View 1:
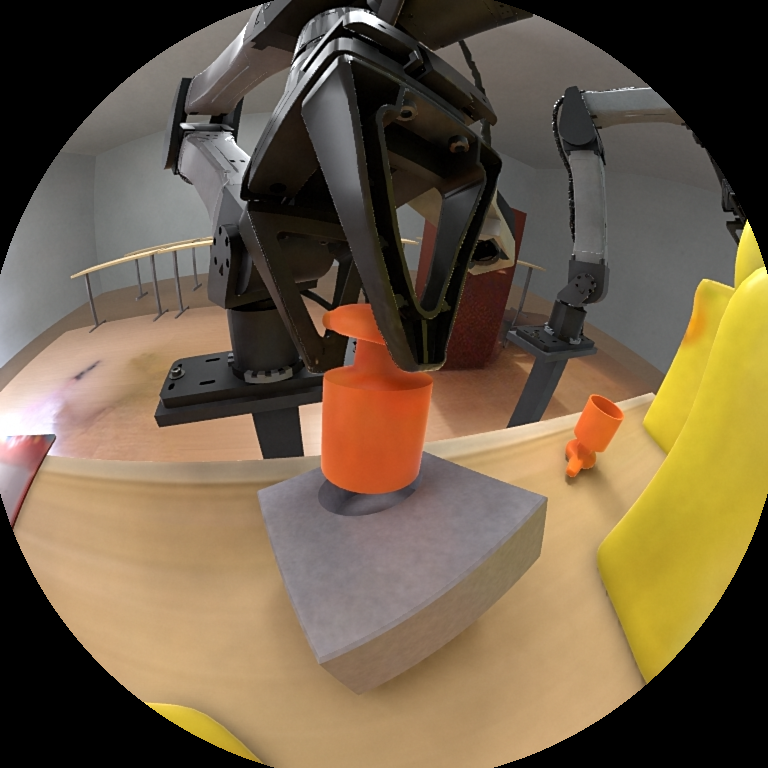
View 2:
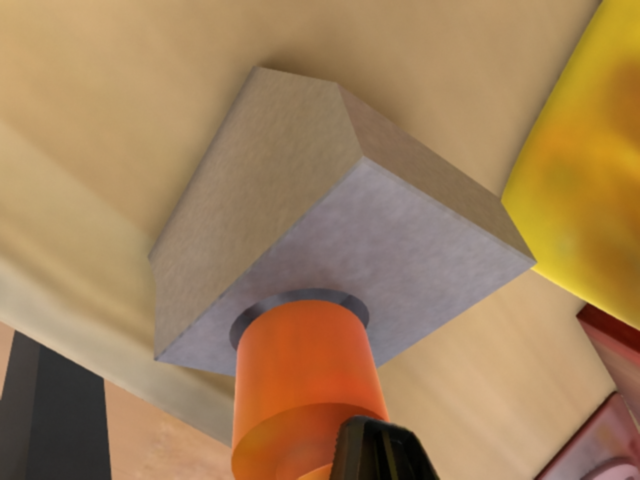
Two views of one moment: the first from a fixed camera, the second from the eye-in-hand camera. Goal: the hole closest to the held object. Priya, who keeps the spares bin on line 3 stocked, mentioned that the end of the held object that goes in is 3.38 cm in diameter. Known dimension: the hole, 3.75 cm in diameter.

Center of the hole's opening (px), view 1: [369, 482]
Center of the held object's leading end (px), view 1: [370, 464]
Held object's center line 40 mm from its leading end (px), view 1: [374, 344]
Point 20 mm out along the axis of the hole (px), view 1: [354, 430]
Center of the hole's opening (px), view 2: [300, 330]
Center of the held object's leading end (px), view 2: [303, 350]
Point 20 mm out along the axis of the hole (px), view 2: [313, 401]
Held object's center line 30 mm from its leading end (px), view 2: [321, 457]
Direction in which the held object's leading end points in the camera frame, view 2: [-0.15, -0.54, 0.83]
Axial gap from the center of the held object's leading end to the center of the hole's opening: 7 mm
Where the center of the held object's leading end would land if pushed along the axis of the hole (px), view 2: [298, 326]
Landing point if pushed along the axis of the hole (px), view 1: [375, 481]

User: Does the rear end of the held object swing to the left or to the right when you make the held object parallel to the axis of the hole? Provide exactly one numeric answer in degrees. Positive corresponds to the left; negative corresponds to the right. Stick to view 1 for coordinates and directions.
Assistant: +14.3

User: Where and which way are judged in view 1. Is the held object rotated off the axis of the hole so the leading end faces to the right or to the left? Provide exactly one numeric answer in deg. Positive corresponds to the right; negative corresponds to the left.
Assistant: -14.3

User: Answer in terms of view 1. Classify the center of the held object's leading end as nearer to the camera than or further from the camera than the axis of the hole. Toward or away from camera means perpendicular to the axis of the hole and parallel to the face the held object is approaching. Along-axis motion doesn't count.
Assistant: Nearer

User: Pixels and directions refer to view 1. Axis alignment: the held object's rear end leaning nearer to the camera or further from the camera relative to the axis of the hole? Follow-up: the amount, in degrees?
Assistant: Nearer, 6.2°

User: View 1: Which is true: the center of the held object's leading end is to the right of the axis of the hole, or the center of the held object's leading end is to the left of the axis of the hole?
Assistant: Right
